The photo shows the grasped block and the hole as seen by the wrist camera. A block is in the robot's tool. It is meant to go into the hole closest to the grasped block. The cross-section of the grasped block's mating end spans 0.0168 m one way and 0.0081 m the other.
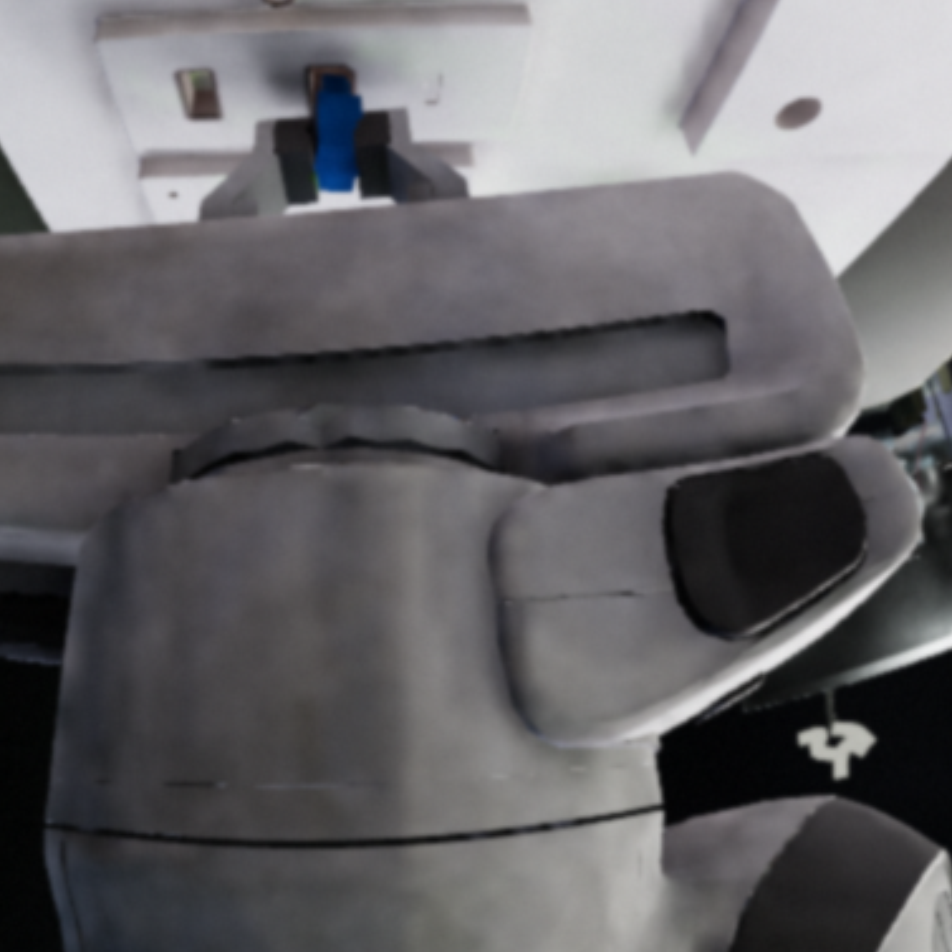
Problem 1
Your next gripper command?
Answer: Turn the block 11.1° counterclockwise, as seen from its tail end. Then slide it straight in.
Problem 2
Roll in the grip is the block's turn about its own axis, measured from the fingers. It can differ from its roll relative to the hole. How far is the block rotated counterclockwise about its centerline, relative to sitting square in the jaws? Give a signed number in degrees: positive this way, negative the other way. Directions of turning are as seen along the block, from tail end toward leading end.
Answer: -15.3
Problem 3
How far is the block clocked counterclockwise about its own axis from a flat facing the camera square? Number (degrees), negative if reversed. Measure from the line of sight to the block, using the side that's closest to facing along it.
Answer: -11.5
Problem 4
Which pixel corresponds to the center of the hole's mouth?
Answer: (331,91)
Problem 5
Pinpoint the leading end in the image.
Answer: (331,93)
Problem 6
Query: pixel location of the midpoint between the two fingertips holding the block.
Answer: (334,130)
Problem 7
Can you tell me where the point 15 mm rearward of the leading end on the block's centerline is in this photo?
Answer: (334,137)
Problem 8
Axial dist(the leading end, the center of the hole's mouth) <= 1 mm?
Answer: Yes
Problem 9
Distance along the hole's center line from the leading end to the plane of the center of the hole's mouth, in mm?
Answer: 0.5 mm
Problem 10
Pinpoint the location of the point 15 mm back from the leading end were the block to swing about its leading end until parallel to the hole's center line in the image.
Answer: (333,137)
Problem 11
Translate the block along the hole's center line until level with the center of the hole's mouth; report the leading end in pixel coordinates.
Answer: (331,92)
